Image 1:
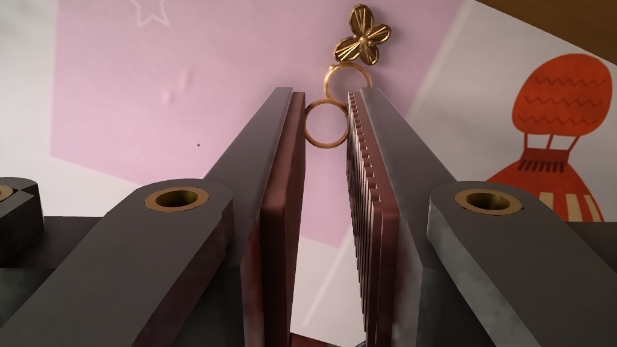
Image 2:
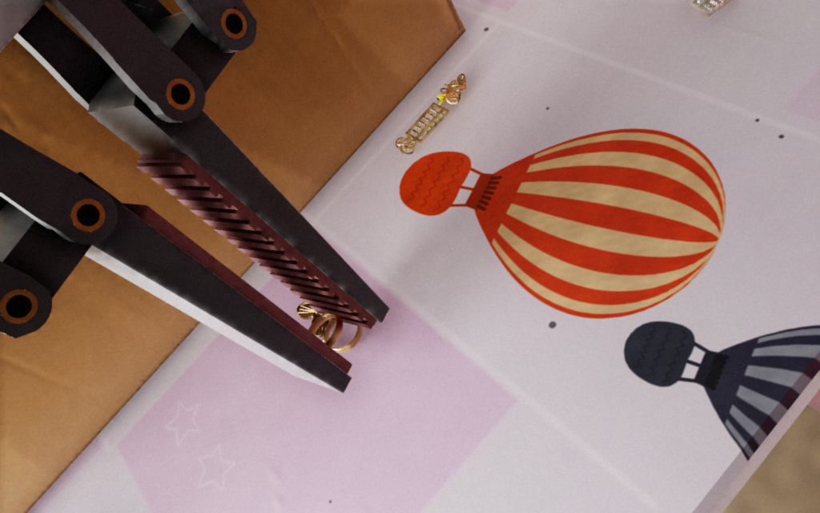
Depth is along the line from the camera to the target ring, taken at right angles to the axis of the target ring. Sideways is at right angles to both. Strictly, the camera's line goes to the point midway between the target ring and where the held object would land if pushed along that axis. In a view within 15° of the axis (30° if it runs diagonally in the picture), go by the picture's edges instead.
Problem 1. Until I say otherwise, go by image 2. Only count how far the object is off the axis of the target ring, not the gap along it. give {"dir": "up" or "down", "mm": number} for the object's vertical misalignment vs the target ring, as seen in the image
{"dir": "down", "mm": 3}

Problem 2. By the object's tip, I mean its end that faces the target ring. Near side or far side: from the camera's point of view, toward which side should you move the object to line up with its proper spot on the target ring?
Far side

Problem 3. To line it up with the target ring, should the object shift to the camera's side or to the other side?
the other side

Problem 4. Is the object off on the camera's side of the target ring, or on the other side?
the camera's side

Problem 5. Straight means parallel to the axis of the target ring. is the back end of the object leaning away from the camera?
yes
